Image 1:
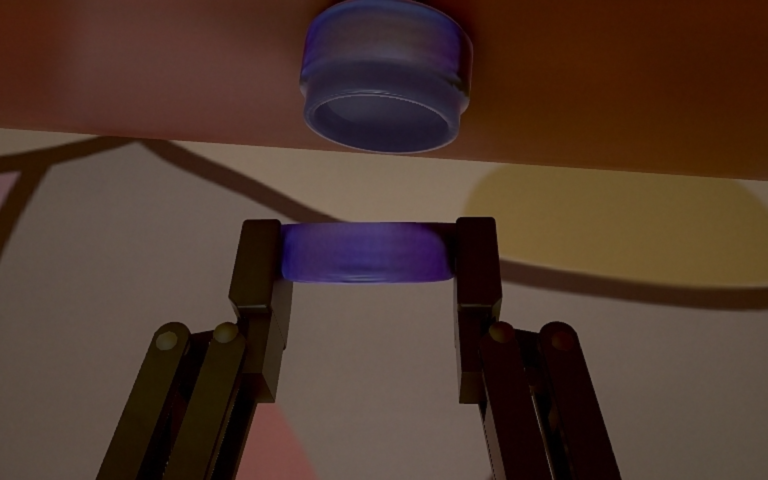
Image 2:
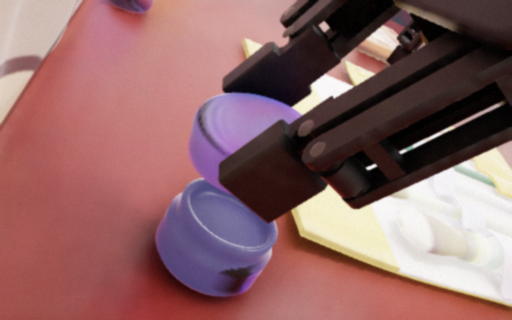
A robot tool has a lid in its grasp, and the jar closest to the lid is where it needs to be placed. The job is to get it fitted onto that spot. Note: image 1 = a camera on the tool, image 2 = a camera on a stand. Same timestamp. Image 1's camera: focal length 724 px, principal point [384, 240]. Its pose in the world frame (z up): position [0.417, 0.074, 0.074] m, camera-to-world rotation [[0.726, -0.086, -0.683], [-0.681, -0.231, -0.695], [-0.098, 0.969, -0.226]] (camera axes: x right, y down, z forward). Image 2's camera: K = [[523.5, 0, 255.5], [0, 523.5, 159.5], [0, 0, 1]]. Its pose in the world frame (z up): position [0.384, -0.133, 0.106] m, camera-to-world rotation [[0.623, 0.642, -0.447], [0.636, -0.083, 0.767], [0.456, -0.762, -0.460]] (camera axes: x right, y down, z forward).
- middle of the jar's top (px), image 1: [380, 126]
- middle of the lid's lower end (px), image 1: [370, 224]
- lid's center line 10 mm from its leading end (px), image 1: [370, 274]
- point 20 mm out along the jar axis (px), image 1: [370, 222]
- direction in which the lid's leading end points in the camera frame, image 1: [-0.01, -1.00, 0.00]
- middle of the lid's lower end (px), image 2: [250, 157]
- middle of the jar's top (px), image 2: [231, 212]
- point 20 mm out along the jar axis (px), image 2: [263, 161]
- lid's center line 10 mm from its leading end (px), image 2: [259, 128]
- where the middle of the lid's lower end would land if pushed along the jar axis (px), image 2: [220, 207]
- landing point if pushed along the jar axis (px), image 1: [379, 132]
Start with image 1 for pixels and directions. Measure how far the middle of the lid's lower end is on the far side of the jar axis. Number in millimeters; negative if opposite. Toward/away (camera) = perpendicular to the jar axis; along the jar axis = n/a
+3.7
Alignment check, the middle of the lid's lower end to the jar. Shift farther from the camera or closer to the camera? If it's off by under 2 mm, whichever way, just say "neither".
closer
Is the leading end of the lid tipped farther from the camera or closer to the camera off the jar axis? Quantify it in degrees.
closer, 13 deg
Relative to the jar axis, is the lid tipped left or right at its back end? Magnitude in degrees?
right, 7 deg
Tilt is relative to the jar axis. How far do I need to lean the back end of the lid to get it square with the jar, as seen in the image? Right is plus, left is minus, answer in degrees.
-7°
